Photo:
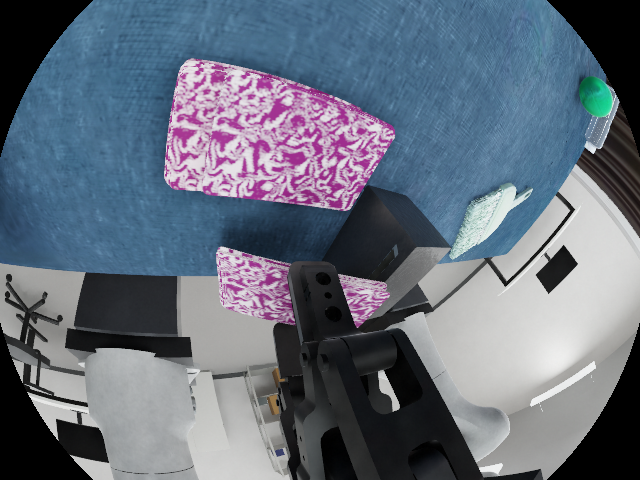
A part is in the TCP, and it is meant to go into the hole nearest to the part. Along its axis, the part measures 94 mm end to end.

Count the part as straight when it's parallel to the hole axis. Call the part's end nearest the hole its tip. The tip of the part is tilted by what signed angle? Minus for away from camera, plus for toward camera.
+18°
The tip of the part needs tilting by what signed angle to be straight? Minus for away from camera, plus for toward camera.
-18°
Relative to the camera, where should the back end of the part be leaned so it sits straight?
Toward the camera
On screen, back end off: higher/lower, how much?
Higher, 17°
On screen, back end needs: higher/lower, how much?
Lower, 17°
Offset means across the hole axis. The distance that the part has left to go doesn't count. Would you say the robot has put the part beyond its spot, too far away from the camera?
No
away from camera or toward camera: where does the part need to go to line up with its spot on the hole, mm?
away from camera, 1.6 mm
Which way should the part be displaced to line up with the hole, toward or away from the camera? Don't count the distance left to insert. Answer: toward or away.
away
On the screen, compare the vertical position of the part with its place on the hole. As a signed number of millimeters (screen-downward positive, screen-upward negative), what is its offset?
+19.8 mm
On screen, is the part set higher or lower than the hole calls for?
lower
